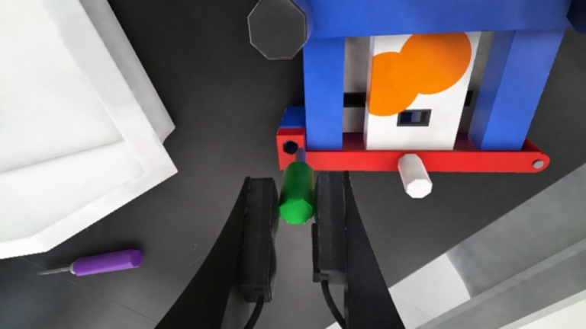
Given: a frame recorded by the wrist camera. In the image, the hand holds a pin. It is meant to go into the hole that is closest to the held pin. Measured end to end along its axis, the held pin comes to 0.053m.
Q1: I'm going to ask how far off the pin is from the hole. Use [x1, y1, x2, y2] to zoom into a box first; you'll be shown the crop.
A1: [250, 110, 350, 210]
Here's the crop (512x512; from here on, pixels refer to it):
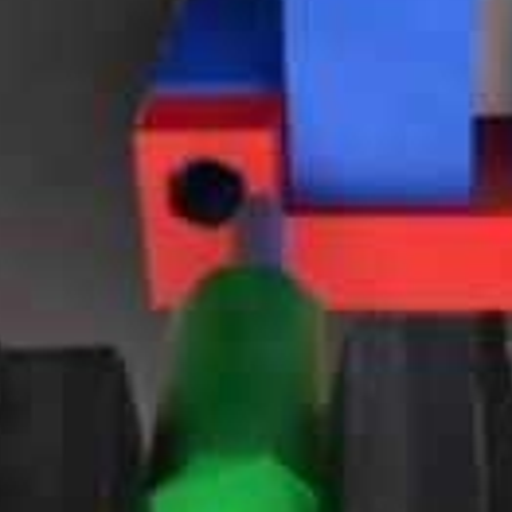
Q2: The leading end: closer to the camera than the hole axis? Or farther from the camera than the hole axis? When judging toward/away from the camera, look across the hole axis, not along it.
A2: Closer
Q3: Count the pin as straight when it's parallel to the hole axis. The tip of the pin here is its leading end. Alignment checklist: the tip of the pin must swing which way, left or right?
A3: right
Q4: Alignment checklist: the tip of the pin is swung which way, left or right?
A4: left
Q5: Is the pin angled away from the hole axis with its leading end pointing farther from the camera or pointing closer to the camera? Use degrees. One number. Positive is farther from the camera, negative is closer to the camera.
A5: 0.8
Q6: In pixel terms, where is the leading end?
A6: (261, 202)
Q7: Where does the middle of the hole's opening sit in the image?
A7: (207, 191)
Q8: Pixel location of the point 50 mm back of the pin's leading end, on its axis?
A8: (235, 499)
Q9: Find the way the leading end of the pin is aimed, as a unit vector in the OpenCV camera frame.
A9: [0.06, -0.53, 0.85]
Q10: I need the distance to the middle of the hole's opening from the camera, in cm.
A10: 18.0 cm
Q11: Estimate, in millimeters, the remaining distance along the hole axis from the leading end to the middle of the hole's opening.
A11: 9.7 mm
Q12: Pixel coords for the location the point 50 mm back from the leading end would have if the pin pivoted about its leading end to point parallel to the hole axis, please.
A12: (198, 497)
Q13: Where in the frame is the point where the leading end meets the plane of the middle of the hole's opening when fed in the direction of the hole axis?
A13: (269, 161)
